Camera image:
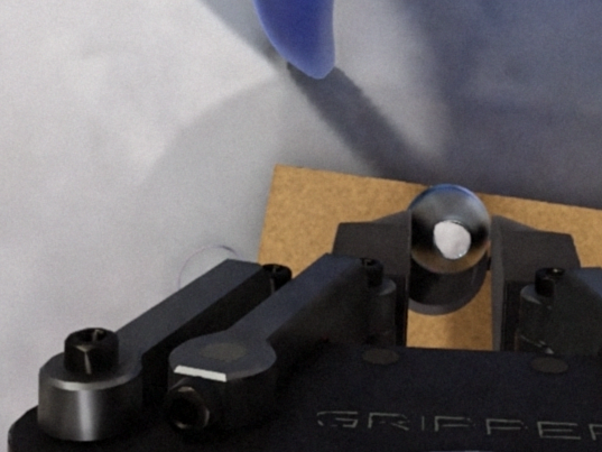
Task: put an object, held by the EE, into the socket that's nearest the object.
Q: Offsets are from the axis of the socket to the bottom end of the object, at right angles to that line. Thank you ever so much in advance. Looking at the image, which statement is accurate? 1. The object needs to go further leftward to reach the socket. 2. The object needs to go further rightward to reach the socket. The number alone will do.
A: 1
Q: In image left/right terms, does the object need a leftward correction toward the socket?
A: Yes
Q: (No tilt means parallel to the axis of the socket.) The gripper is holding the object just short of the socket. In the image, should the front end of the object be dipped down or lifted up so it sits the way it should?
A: down
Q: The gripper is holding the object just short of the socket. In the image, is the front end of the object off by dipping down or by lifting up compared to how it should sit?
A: up
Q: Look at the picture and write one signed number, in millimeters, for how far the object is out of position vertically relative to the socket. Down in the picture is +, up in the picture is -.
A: -3.9 mm
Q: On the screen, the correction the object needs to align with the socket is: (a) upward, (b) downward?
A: (b) downward
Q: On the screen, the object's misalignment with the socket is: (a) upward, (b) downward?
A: (a) upward
